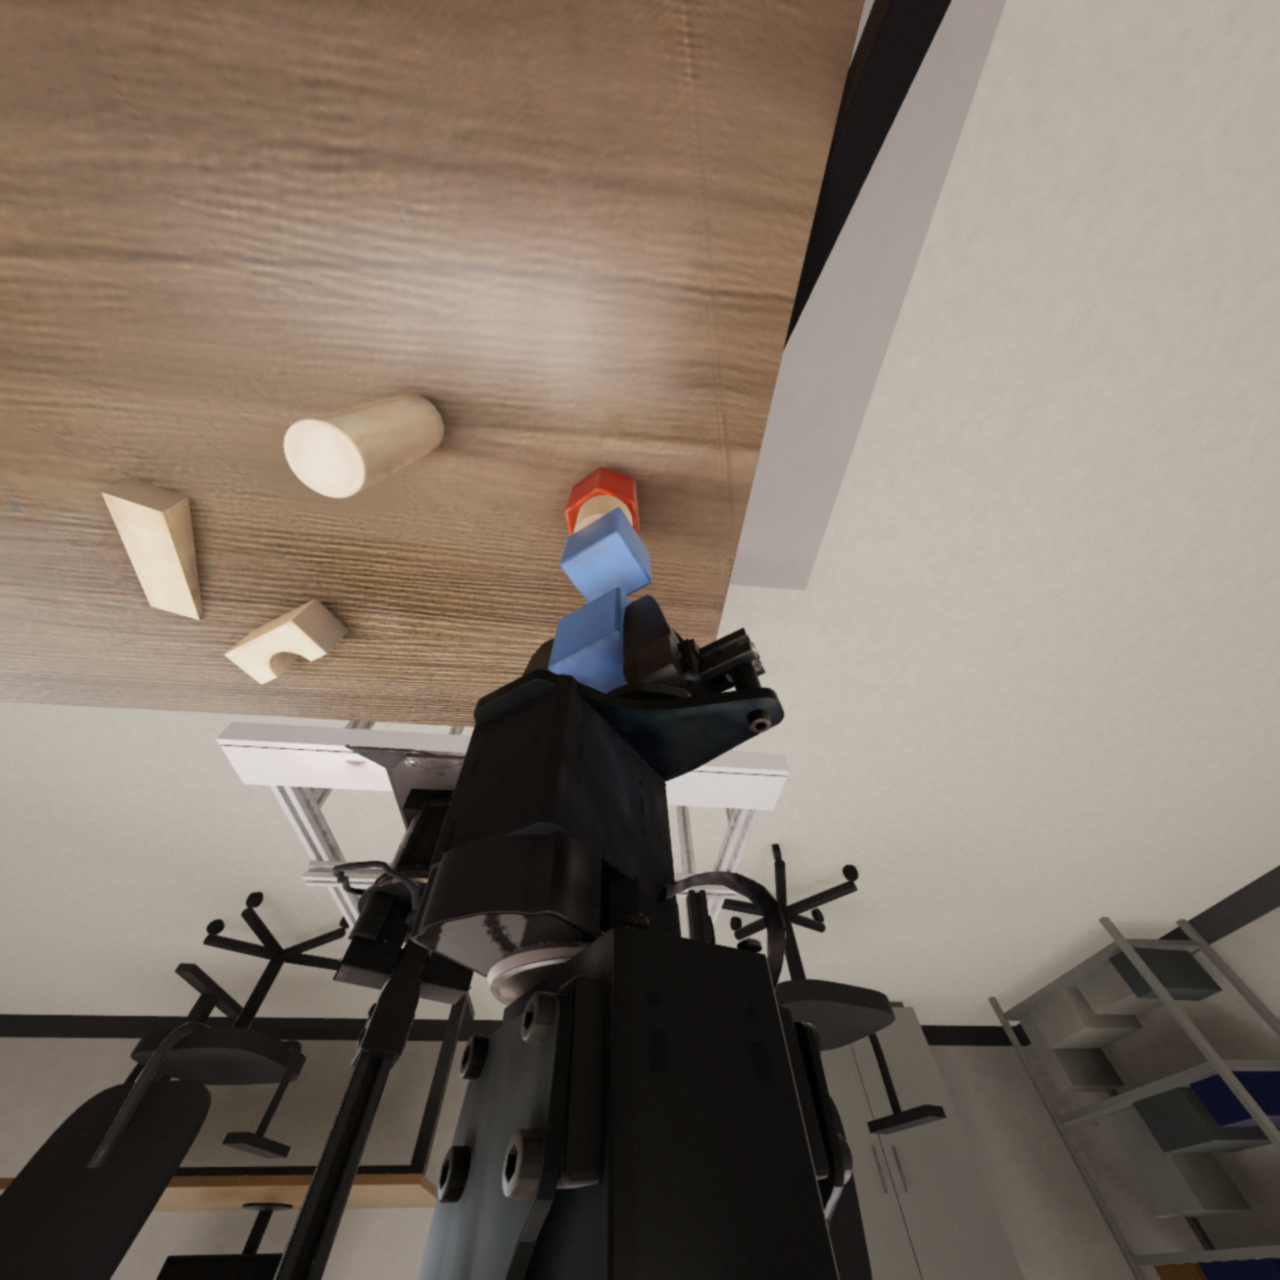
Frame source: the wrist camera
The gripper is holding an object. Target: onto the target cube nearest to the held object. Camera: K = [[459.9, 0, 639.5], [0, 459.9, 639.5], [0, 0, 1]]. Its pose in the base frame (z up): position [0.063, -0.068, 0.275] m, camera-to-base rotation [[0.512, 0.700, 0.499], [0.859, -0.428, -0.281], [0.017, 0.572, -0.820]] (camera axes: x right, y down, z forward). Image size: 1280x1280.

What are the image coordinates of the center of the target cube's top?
[606, 574]

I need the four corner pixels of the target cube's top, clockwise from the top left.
[557, 564], [618, 529], [653, 583], [595, 614]

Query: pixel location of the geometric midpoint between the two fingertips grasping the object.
[607, 637]

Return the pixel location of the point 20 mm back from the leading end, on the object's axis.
[607, 660]

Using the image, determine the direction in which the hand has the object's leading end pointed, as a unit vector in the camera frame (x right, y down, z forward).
[-0.02, -0.59, 0.81]

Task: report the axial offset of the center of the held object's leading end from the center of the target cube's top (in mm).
22.8

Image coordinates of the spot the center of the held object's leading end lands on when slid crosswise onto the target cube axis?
[603, 601]

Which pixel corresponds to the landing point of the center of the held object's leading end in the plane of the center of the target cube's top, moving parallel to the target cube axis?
[610, 600]

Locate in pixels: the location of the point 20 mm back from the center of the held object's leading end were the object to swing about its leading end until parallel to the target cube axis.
[606, 659]

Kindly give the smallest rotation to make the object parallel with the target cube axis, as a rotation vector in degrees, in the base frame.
[0, -1, 0]

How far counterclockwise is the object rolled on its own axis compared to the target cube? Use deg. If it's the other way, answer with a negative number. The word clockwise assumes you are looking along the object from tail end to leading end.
1

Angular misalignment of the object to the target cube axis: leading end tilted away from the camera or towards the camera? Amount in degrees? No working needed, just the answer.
1° towards

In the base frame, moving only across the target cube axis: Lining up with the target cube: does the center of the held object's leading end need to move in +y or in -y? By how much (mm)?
5.2 mm +y

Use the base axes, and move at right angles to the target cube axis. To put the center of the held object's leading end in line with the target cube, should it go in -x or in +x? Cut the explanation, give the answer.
-x

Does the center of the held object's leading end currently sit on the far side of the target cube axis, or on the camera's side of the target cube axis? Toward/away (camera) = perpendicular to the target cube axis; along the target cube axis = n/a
far side

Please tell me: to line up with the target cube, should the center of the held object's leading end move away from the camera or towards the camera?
towards
